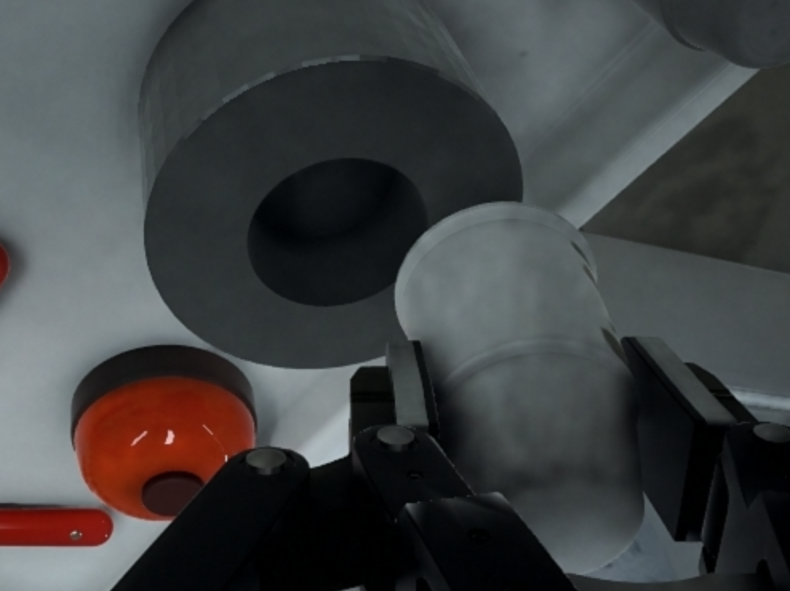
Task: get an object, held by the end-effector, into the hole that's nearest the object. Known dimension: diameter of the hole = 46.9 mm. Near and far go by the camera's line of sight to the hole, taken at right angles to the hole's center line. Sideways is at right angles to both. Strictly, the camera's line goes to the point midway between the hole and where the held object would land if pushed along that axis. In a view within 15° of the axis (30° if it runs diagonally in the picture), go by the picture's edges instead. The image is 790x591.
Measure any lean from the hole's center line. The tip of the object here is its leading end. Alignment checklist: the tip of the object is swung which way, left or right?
right

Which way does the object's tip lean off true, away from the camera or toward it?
Away

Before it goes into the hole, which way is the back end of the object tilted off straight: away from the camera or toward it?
The back end is tilted 10.6° toward the camera.

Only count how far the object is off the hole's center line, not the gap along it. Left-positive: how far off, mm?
-29.5 mm

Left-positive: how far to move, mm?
29.5 mm

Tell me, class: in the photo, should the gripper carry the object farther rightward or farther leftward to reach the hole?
It should carry it farther leftward.

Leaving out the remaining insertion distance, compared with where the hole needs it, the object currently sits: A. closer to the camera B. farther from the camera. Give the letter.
A

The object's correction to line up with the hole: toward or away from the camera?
Away

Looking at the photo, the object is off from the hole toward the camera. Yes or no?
Yes
